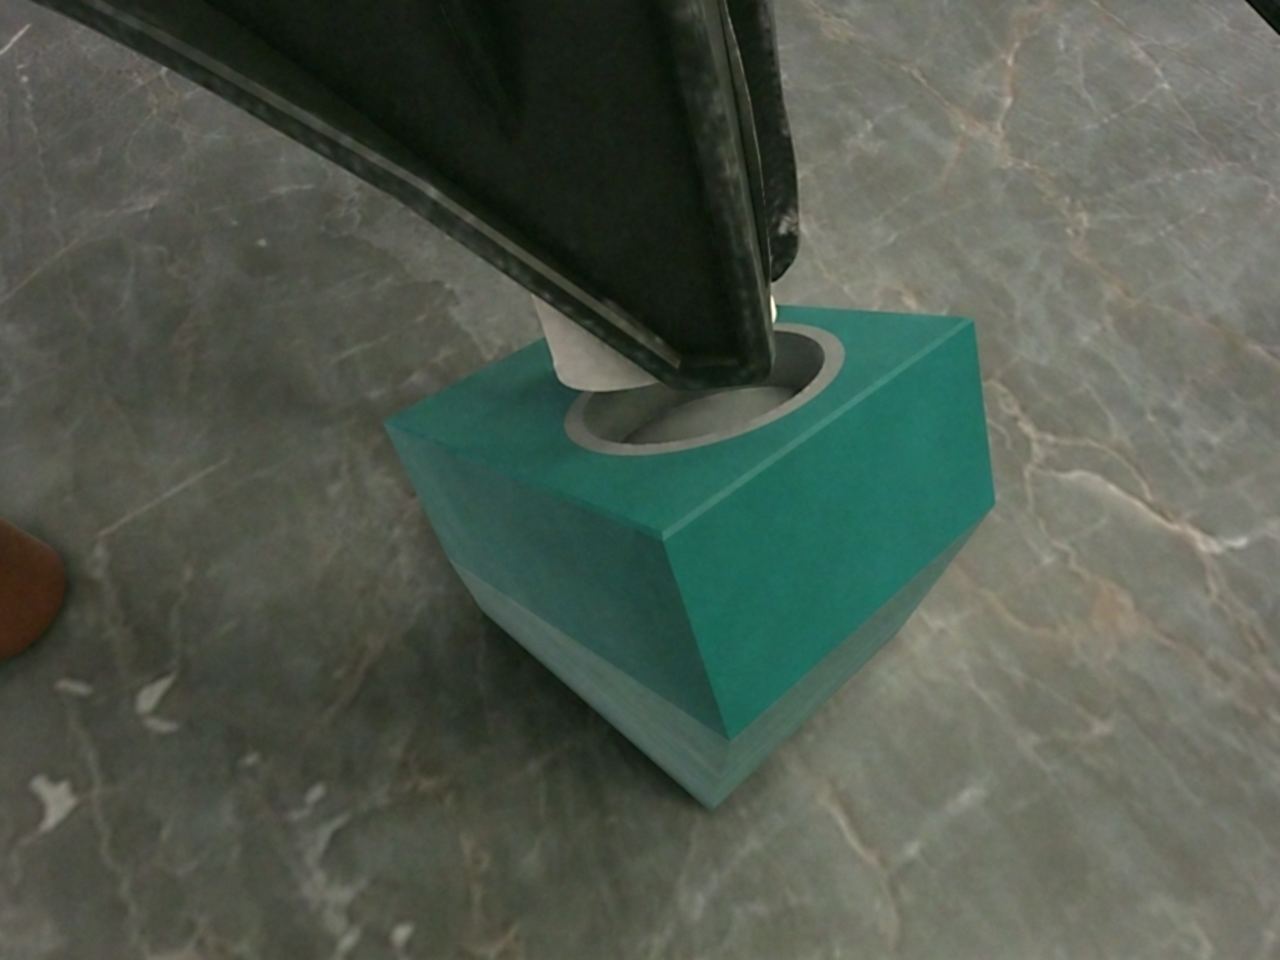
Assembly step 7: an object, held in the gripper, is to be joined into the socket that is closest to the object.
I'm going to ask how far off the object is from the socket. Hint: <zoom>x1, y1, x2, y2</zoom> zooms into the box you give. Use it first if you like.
<zoom>360, 120, 870, 630</zoom>
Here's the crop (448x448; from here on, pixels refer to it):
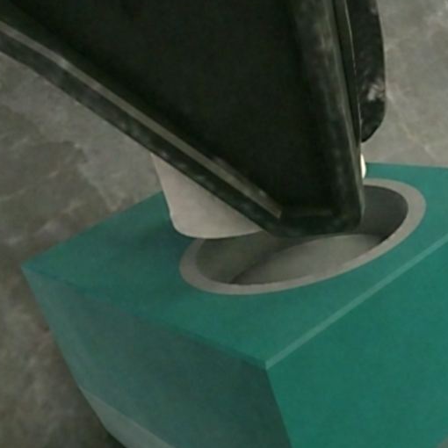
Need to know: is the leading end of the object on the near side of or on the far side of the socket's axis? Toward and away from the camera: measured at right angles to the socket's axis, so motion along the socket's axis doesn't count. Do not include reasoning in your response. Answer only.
Far side
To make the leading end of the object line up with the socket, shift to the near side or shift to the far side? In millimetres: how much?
Near side, 4 mm
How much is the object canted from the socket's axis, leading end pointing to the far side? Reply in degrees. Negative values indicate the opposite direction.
-0.9
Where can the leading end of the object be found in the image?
(268, 194)
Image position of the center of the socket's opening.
(298, 230)
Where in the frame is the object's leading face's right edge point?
(364, 165)
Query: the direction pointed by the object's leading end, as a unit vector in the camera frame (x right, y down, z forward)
[0.28, 0.86, 0.44]
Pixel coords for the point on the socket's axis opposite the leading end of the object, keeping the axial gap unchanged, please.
(289, 196)
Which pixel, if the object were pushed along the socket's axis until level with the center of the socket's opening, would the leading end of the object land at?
(277, 227)
